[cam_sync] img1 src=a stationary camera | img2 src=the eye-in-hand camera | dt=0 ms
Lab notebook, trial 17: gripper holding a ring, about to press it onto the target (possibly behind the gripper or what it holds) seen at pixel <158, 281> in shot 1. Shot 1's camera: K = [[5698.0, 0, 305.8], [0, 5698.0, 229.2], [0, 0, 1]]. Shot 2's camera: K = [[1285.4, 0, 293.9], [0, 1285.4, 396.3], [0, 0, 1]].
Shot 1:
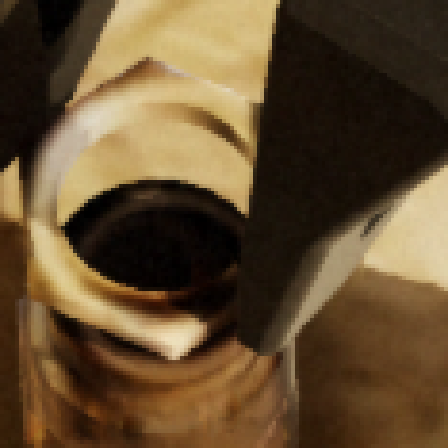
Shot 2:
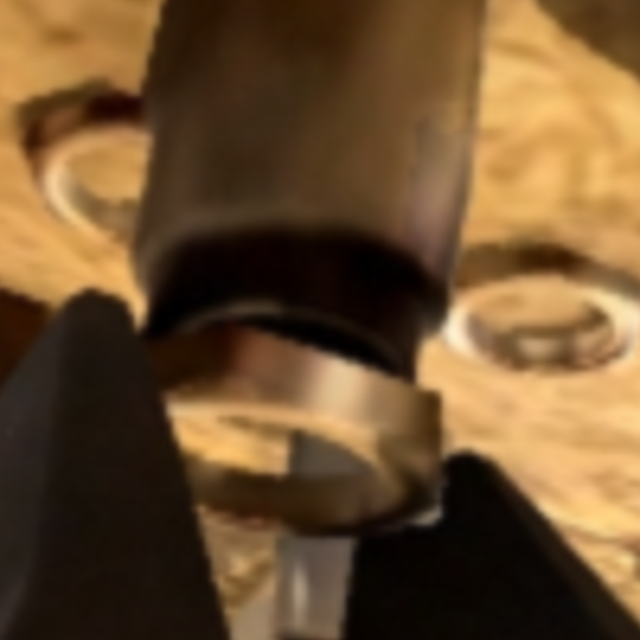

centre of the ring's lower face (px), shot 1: (160, 214)
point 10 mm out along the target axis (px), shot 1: (158, 236)
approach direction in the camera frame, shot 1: [-0.03, 0.42, 0.91]
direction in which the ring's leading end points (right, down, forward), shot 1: [-0.01, 0.41, 0.91]
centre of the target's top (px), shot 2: (277, 365)
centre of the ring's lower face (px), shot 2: (264, 422)
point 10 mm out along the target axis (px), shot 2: (257, 487)
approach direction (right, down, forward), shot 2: [0.14, -0.89, 0.43]
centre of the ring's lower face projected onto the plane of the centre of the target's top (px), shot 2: (277, 341)
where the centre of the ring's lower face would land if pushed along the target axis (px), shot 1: (160, 244)

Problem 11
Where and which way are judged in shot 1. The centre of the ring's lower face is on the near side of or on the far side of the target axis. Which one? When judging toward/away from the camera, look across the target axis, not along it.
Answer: far side

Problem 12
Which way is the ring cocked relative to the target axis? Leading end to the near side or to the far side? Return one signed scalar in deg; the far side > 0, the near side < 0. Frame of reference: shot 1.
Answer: 1

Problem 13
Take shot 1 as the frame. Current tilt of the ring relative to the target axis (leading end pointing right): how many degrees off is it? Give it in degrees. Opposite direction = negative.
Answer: 1

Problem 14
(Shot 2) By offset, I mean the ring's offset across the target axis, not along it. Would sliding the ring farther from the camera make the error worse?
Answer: No
